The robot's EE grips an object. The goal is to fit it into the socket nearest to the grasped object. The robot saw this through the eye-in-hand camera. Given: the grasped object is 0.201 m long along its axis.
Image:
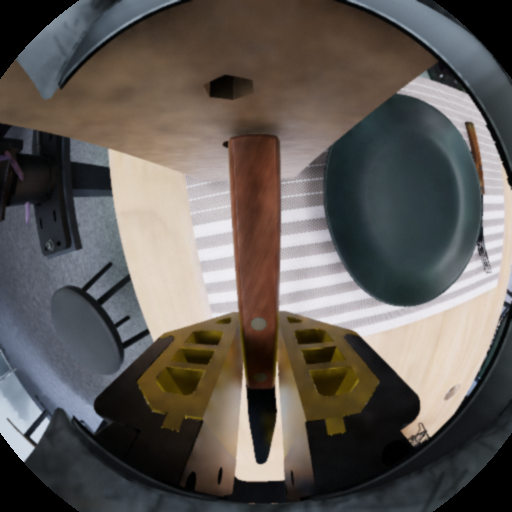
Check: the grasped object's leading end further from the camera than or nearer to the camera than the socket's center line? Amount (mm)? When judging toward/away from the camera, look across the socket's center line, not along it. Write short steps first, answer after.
Leading end at (253, 134), socket at (245, 143)
Gap along the axis ≈ 0.6 mm
Pushed straight in, it lands at (253, 133)
Its miss has a component of 10.5 px nearer to the camera
Scale that way ≈ 0.85 px/mm
Offset = 10.5 / 0.85 = 12.4 mm
So: Nearer, 12.4 mm
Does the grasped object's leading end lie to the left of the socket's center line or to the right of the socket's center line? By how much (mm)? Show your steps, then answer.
Leading end at (253, 134), socket at (245, 143)
Gap along the axis ≈ 0.6 mm
Pushed straight in, it lands at (253, 133)
Its miss has a component of 8.1 px to the right
Scale that way ≈ 2.88 px/mm
Offset = 8.1 / 2.88 = 2.8 mm
So: Right, 2.8 mm
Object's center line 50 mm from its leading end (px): (258, 285)
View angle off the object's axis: 71°
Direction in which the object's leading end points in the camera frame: [-0.03, -0.97, -0.23]
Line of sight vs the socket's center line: 73°
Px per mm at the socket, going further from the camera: 0.7
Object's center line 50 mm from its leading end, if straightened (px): (258, 285)
